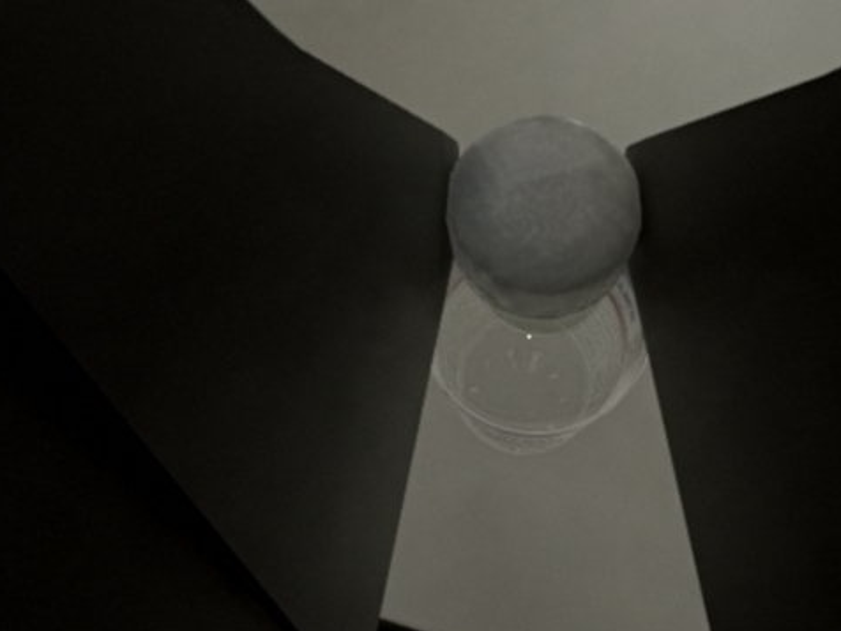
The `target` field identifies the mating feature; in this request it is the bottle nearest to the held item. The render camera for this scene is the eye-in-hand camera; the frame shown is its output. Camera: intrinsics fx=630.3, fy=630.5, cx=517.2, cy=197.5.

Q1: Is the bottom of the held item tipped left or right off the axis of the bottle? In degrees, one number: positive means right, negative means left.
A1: 0
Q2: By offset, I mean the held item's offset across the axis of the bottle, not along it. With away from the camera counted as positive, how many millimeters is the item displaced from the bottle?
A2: -7.8 mm
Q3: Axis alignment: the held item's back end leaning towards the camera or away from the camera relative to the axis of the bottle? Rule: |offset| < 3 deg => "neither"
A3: neither
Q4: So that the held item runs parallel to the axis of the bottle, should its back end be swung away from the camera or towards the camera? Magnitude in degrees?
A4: away, 1 deg
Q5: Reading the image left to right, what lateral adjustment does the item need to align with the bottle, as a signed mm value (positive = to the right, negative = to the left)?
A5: +1.4 mm
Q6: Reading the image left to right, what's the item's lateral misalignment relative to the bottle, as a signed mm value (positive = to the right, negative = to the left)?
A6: -1.4 mm
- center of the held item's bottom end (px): (540, 234)
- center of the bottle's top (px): (543, 265)
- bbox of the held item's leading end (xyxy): [451, 155, 629, 322]
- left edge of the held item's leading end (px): (453, 220)
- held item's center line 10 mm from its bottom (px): (542, 210)
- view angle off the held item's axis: 21 deg
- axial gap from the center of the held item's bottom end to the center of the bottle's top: 38.3 mm
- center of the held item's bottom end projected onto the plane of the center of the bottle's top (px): (531, 298)
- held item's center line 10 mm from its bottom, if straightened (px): (543, 209)
